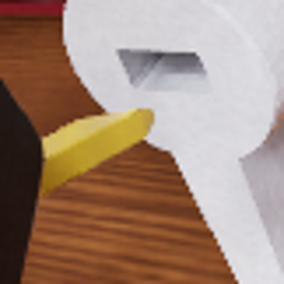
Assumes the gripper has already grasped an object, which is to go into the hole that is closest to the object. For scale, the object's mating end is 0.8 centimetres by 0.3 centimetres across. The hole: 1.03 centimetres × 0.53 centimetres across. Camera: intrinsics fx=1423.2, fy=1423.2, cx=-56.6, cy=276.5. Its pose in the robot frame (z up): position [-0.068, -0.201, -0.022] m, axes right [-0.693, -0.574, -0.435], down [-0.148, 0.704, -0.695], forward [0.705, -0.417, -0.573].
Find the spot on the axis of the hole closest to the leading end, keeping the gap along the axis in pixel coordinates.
(129,116)
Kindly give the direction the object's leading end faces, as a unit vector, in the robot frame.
[0.04, -0.92, -0.38]
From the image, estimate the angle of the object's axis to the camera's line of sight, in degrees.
41
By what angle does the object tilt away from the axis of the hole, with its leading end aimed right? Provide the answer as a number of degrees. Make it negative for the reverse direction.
15
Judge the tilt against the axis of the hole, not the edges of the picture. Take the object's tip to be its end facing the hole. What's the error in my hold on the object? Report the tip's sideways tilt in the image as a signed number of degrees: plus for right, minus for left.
15°
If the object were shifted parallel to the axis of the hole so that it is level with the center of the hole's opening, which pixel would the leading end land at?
(165,74)
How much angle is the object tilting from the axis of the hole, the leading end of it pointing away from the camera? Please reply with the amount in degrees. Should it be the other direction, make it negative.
17
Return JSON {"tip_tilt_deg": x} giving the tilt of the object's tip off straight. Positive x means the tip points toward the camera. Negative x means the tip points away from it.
{"tip_tilt_deg": -17}
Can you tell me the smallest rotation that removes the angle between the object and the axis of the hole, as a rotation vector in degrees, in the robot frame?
[-22, 0, -2]
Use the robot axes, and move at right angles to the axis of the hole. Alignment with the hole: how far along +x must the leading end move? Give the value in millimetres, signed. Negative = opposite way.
-0.1
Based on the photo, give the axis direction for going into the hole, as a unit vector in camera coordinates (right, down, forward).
[0.57, -0.70, 0.42]
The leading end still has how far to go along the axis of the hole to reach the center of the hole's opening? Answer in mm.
6.8 mm
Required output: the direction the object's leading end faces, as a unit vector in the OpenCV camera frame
[0.67, -0.39, 0.63]
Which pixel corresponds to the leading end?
(130,118)
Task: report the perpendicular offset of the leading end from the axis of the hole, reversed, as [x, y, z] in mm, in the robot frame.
[-0.1, 0.0, 0.3]
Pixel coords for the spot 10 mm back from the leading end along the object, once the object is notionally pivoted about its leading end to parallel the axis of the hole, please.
(75,187)
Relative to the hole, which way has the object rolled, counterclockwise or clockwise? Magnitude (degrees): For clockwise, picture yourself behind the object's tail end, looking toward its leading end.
12 deg counterclockwise
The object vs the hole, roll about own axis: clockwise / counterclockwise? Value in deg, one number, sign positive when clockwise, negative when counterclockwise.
-12
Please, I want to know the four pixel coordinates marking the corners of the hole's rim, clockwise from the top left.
(114,48), (198,52), (216,95), (133,89)
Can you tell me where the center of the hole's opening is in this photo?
(164,71)
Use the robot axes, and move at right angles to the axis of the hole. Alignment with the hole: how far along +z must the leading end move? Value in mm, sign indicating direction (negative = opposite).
0.3
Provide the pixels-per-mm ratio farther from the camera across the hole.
6.1
